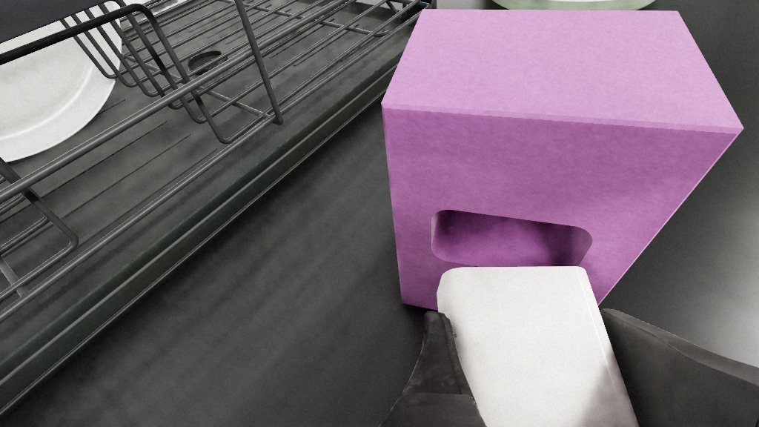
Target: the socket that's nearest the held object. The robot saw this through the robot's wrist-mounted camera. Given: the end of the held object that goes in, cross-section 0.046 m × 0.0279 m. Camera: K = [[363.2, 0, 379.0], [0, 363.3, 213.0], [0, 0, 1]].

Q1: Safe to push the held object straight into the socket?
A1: No. Swing the held object's tail end 13.2° left and 8.6° towards the camera, pivoting on its leading end. Roll it 5.3° counterclockwise, as seen from its tail end. Shift the held object 1 mm left and 12 mm towards the camera. Then push it straight in.
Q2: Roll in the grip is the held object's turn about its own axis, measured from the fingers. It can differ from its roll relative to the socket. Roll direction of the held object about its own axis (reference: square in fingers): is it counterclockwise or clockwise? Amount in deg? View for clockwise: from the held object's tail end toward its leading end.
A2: counterclockwise, 0.2°
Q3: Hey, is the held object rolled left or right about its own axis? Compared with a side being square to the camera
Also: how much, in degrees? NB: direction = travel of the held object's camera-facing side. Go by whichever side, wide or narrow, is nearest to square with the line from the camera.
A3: right, 19.4°
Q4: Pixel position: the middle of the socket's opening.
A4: (503, 246)
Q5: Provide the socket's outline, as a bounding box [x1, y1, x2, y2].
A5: [431, 209, 590, 278]
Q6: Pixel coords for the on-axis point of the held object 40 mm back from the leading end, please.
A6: (533, 418)
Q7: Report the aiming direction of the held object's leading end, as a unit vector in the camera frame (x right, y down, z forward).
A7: [0.00, -0.84, 0.55]
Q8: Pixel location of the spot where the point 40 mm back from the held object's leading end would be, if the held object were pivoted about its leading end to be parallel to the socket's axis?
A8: (499, 411)
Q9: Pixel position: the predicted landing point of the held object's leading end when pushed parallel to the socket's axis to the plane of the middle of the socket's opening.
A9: (507, 266)
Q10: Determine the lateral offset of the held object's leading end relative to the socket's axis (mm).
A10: 12 mm
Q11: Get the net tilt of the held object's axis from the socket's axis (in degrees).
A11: 15.7°
